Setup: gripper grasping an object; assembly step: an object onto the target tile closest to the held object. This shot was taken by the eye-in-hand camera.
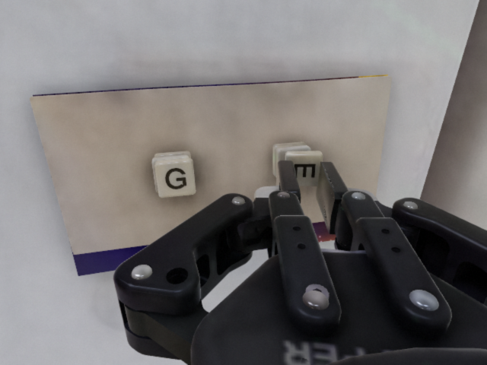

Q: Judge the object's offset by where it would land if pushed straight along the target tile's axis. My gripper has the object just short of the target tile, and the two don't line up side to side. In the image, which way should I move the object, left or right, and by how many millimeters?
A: Left, 1.8 mm
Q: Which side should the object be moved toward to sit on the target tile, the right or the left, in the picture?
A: left
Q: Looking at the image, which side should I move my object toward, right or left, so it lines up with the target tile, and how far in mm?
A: Left, 1.8 mm
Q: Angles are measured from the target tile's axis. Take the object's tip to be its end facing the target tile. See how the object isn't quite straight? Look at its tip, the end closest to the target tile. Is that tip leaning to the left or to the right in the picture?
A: Right
